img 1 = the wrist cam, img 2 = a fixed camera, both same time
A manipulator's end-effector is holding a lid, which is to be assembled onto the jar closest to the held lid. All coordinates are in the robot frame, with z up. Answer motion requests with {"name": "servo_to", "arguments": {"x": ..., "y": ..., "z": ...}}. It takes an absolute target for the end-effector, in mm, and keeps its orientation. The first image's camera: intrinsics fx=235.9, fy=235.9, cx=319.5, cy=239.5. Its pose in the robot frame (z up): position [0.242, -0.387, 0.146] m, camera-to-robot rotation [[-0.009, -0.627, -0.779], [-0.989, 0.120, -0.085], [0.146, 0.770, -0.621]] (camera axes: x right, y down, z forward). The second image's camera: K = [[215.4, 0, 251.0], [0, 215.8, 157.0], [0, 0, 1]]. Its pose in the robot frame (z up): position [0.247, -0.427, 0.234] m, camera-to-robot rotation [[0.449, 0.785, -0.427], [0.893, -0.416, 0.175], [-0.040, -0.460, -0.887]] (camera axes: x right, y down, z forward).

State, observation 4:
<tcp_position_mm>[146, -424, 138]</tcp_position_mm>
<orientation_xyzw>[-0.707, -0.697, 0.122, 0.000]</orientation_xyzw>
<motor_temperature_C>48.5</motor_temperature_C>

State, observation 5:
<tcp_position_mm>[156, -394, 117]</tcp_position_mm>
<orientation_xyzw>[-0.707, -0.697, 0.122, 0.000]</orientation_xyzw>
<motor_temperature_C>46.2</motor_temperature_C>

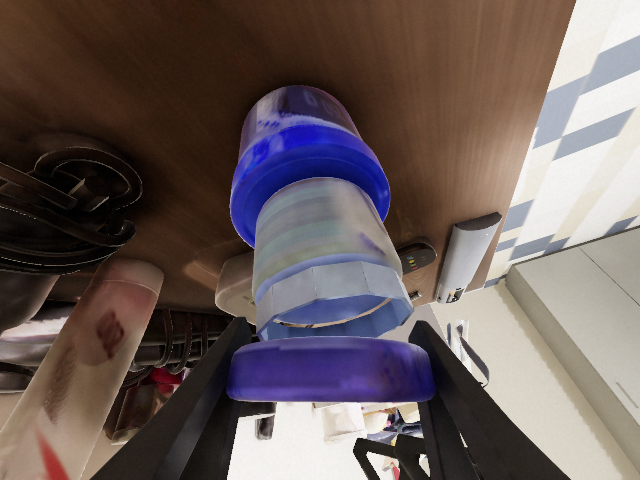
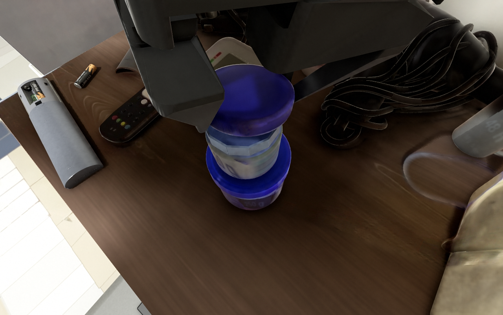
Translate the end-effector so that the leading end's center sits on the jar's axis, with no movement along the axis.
{"name": "servo_to", "arguments": {"x": 156, "y": -397, "z": 117}}

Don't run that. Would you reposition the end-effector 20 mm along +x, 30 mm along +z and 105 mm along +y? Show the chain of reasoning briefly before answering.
Now at [156, -394, 117]
Move by [20, 105, 30]
x: 156 + 20 = 176
y: -394 + 105 = -289
z: 117 + 30 = 147
Answer: {"name": "servo_to", "arguments": {"x": 176, "y": -289, "z": 147}}
